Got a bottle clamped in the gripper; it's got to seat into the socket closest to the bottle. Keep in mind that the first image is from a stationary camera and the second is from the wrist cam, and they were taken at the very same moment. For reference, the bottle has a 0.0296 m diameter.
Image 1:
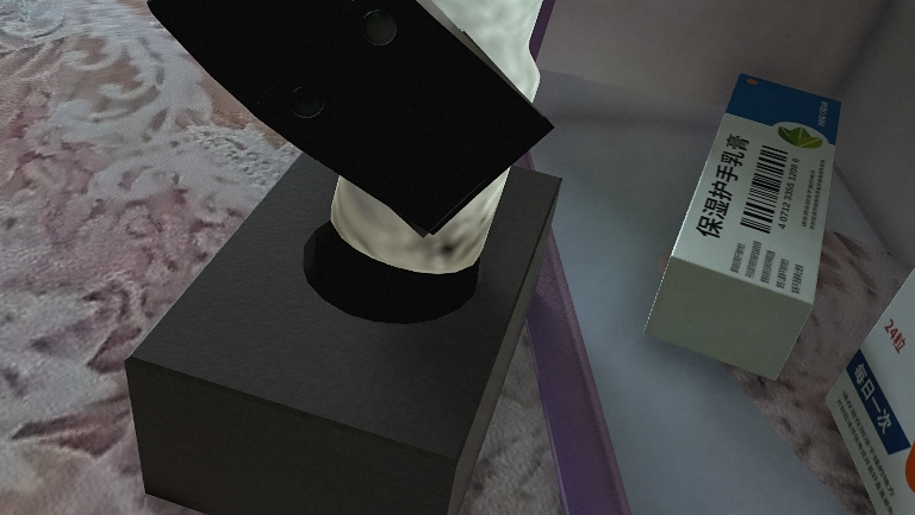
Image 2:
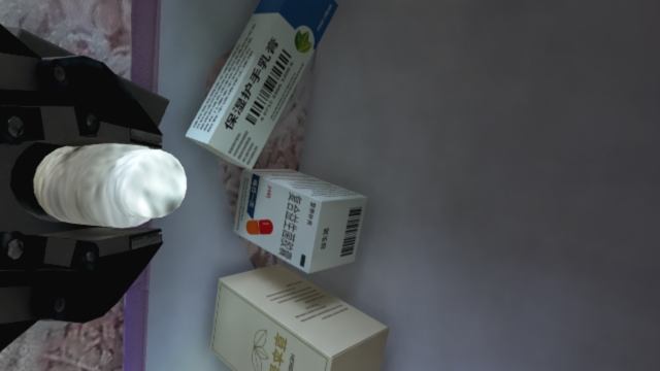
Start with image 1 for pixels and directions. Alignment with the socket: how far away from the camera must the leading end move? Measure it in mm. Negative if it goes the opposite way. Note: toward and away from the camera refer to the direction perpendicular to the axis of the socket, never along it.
0.5

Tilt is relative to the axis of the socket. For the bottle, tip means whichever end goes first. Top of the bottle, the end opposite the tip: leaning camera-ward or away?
Away

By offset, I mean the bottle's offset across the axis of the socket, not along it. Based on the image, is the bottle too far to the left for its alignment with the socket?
No

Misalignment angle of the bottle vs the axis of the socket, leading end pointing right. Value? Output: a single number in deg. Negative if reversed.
-9.8

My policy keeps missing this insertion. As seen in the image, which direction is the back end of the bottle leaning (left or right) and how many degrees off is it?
Right, 9.8 degrees

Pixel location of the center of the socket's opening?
[392, 261]

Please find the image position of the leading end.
[403, 241]

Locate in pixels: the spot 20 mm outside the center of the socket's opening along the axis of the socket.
[401, 177]

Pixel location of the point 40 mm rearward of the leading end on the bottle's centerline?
[464, 39]

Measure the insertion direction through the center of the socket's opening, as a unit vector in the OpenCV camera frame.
[-0.12, 0.77, 0.63]

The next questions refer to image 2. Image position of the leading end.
[74, 184]

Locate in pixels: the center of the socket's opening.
[65, 179]

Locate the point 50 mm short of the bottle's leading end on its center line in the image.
[150, 183]

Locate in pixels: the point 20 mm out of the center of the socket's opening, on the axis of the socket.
[80, 193]

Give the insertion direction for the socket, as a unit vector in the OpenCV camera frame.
[-0.69, -0.26, 0.68]

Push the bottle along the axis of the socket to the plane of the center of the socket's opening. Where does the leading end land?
[70, 180]

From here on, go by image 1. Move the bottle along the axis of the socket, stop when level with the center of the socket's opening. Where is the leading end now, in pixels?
[400, 263]

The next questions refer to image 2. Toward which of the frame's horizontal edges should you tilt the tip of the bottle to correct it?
Toward the top edge

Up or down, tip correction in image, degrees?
Up 11.9°

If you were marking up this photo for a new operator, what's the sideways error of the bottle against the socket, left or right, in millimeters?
Right, 1.4 mm
